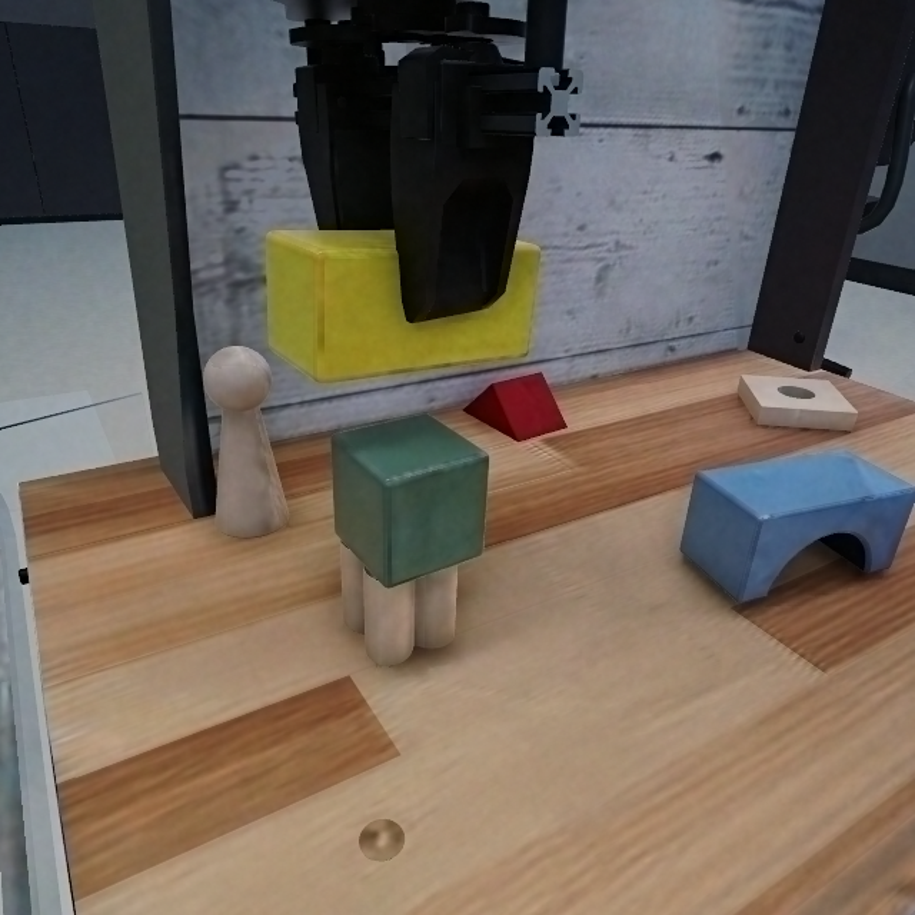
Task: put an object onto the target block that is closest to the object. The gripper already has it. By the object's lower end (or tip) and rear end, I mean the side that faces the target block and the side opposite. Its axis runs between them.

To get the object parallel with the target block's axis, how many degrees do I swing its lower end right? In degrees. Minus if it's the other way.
2

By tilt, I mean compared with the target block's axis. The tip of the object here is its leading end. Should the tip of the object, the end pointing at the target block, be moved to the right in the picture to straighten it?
Yes

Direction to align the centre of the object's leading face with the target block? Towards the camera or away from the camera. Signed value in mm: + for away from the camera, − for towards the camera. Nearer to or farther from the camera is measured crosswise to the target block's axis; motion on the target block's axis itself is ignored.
-19.9

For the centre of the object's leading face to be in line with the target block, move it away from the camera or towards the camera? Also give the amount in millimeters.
Towards, 19.9 mm

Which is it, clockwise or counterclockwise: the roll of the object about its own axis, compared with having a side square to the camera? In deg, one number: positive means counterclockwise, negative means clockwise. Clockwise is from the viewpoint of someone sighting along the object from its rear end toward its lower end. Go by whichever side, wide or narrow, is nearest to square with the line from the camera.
32

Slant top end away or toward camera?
toward
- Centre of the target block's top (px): (408, 442)
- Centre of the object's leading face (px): (403, 355)
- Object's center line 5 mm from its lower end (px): (404, 335)
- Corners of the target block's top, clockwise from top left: (327, 431), (428, 410), (493, 453), (384, 482)
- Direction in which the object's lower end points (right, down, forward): [-0.08, 0.91, 0.41]
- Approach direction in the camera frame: [-0.04, 0.89, 0.45]
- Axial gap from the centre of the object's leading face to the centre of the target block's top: 14.9 mm
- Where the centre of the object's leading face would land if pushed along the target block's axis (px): (402, 409)
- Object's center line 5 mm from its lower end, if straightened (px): (403, 336)
